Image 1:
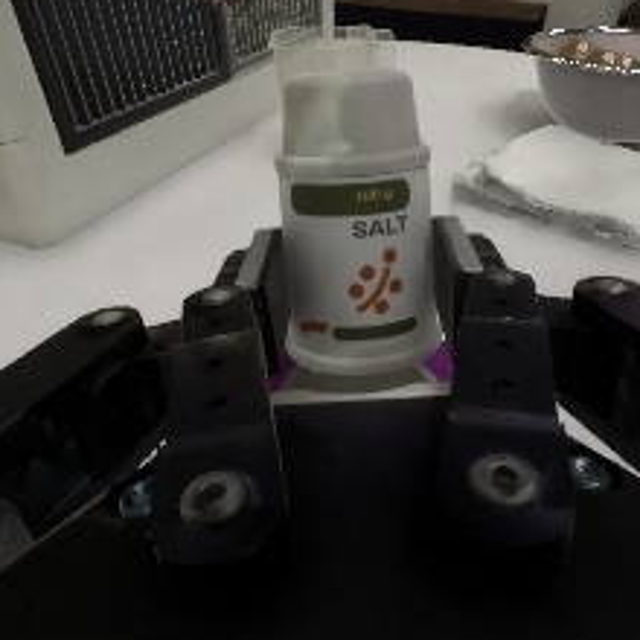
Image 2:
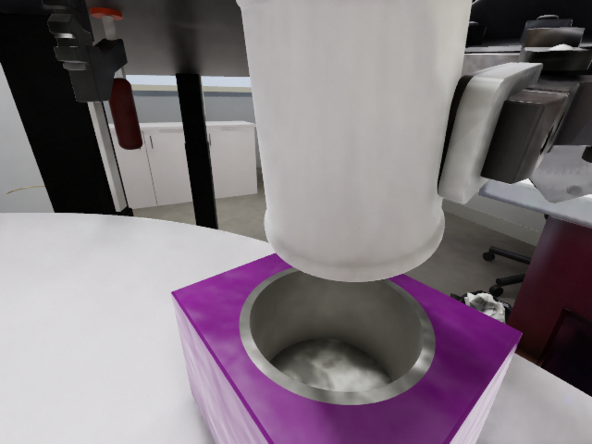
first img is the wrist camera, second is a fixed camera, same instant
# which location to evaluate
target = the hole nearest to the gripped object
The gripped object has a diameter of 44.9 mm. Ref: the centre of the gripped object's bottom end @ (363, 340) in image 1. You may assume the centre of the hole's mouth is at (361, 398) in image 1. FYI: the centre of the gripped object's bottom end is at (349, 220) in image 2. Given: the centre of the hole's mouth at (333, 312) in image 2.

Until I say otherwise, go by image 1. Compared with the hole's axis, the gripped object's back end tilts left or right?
Left
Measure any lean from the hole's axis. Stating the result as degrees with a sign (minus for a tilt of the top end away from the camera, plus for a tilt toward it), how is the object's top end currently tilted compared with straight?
-15°
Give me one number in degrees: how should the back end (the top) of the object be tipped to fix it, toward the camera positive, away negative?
+15°
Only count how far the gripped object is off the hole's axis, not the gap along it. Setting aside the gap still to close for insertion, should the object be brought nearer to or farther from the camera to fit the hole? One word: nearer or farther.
farther
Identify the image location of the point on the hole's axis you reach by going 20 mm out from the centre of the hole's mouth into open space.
(362, 352)
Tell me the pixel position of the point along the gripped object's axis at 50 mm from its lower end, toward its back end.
(352, 155)
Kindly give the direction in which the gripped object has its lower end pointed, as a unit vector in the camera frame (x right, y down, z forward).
[0.05, 0.89, 0.44]
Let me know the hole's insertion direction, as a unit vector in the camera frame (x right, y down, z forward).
[-0.02, 0.75, 0.66]
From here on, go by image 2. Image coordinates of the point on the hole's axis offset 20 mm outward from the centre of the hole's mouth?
(338, 254)
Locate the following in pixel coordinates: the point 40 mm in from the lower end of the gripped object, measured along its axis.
(346, 47)
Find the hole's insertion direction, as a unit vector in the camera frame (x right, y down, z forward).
[-0.01, 0.92, 0.40]
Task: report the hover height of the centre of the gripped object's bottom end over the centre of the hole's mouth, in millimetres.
29 mm
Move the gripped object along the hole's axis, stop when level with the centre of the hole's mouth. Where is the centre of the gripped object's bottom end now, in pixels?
(341, 306)
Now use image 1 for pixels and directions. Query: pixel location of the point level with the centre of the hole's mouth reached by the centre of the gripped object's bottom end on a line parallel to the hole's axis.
(362, 408)
